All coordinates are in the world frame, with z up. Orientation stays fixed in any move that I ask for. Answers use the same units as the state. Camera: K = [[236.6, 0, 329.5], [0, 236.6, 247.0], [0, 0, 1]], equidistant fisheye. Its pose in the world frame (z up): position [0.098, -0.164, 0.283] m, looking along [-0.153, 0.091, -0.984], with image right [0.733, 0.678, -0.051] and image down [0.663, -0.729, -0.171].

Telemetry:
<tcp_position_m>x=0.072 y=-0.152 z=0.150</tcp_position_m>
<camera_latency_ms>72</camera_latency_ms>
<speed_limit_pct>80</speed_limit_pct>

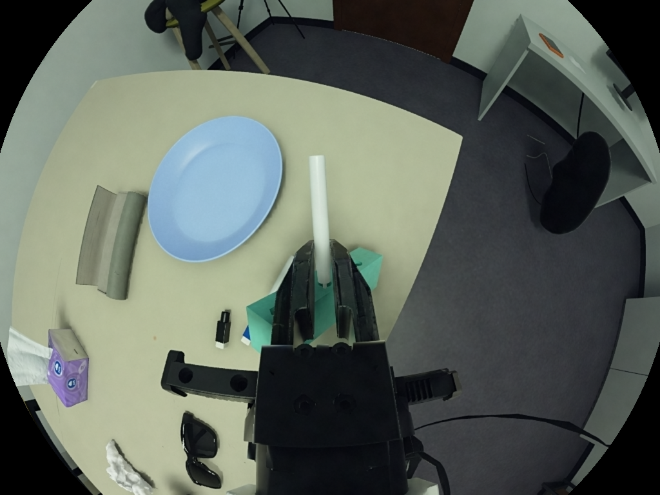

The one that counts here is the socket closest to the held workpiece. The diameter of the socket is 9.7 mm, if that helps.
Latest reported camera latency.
72 ms

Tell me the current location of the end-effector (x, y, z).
x=0.072 y=-0.152 z=0.150
